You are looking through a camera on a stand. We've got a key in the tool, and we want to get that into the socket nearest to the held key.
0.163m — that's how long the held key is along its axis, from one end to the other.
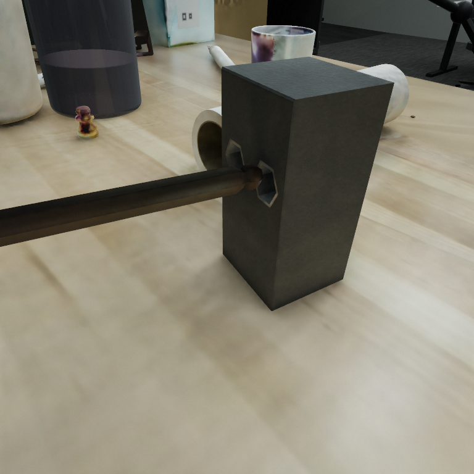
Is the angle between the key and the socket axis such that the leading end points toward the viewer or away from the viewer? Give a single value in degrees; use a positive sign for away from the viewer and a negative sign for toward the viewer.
2.7
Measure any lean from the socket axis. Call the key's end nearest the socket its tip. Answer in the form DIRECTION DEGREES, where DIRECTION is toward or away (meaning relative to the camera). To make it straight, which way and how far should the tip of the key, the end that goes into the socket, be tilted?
toward 2.7
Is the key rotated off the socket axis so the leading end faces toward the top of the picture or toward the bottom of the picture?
down
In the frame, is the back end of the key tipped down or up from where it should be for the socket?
up
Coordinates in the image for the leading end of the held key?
(258, 174)
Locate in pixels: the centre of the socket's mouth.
(265, 184)
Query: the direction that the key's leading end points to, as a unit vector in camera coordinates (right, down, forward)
[0.86, -0.25, 0.46]
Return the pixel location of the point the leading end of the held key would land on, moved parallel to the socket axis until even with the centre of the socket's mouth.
(263, 173)
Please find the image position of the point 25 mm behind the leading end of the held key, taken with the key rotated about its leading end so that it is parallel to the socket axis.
(198, 190)
